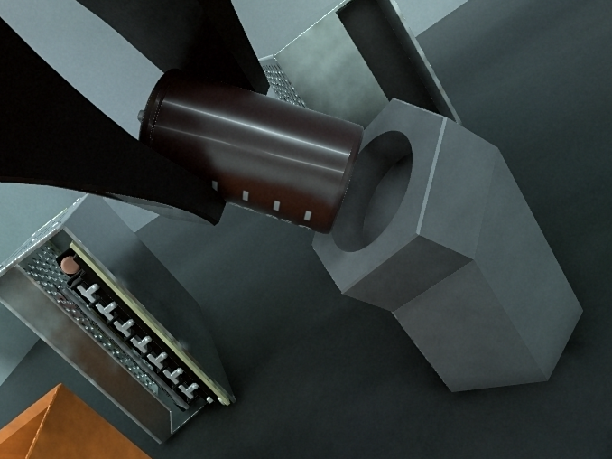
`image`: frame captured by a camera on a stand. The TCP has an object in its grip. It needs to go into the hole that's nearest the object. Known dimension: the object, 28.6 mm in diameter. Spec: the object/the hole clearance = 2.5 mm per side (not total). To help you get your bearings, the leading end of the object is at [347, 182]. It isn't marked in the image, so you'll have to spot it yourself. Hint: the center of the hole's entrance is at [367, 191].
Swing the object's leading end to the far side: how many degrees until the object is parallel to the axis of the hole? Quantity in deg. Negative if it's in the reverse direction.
25
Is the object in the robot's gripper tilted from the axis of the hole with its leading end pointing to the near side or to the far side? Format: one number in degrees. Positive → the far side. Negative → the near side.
-25
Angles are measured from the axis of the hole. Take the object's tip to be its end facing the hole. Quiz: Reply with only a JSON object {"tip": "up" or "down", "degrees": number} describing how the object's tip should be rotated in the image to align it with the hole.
{"tip": "down", "degrees": 8}
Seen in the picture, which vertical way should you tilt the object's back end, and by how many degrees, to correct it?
Up, 8°
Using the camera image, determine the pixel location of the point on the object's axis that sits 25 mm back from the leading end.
[254, 152]
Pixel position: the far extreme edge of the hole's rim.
[342, 179]
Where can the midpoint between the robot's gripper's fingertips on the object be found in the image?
[217, 150]
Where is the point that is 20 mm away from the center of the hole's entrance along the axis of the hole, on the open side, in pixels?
[302, 160]
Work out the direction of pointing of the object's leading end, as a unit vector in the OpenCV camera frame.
[0.95, 0.31, -0.04]
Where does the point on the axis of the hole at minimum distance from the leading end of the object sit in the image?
[347, 181]
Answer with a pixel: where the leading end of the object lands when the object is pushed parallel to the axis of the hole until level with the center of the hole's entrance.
[367, 192]
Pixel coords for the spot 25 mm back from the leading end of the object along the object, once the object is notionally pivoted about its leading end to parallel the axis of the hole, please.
[260, 141]
